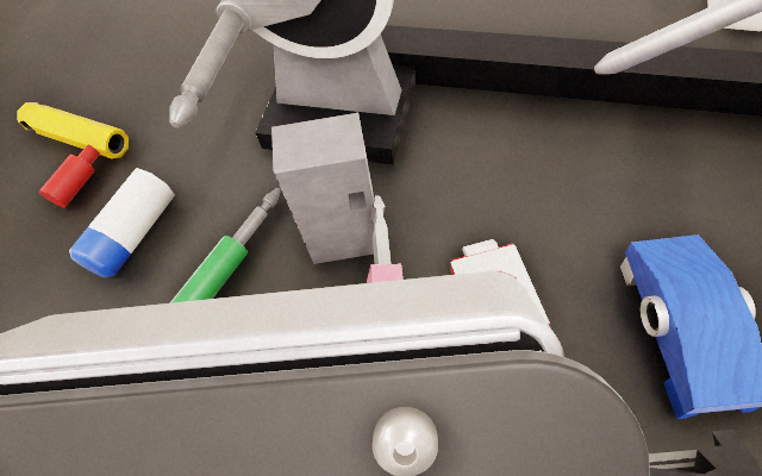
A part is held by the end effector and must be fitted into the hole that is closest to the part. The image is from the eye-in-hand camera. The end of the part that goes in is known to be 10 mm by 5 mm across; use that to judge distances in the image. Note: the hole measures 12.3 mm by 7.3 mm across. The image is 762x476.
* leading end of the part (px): [376, 199]
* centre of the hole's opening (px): [356, 201]
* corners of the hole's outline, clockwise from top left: [346, 194], [363, 191], [366, 207], [350, 210]
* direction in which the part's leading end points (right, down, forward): [-0.08, -0.86, 0.50]
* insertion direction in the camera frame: [-0.13, -0.85, 0.51]
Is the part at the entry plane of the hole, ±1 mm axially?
yes
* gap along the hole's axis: 0.5 mm
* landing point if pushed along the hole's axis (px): [376, 198]
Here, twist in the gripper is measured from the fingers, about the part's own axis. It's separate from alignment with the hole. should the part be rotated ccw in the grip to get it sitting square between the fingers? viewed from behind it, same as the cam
yes
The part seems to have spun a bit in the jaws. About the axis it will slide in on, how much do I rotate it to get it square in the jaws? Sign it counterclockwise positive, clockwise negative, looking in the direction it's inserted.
14°
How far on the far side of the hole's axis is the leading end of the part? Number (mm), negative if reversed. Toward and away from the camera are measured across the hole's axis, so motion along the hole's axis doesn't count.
0.6
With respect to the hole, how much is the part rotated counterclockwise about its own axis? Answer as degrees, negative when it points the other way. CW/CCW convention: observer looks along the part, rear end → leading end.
-13
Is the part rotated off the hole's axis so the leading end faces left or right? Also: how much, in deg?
3° right
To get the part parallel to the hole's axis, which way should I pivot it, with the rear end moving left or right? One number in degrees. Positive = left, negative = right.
-3
